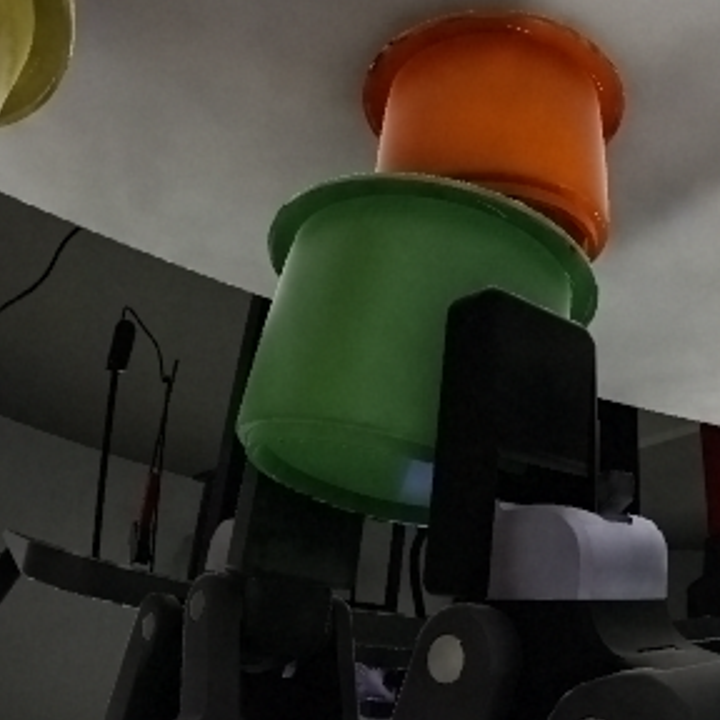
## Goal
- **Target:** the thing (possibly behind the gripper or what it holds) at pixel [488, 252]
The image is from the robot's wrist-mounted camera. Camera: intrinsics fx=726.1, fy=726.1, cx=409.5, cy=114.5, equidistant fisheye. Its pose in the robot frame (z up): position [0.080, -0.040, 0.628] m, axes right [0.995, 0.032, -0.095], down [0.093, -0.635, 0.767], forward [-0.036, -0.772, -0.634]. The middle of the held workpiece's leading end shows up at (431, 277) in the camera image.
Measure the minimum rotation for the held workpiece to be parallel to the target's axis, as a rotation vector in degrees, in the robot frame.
[5, 7, 0]
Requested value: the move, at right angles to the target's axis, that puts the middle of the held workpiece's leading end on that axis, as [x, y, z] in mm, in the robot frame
[9.3, -0.2, 0.0]
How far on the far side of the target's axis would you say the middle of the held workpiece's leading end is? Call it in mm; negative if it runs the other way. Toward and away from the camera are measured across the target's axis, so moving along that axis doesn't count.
-1
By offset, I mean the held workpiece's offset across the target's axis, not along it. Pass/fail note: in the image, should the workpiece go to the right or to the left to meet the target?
To the right
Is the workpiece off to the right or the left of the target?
It's off to the left.
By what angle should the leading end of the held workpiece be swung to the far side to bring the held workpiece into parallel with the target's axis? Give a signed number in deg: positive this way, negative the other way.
-5
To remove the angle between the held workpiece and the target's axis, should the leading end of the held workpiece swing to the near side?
yes
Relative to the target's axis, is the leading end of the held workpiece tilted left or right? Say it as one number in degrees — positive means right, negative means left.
7
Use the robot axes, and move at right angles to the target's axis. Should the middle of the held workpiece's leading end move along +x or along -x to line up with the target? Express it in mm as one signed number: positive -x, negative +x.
-9
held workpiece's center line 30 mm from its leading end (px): (390, 446)
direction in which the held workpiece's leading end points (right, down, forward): [0.21, -0.70, 0.69]
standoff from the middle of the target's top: 6 mm
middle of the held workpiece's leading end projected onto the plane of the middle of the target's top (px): (433, 247)
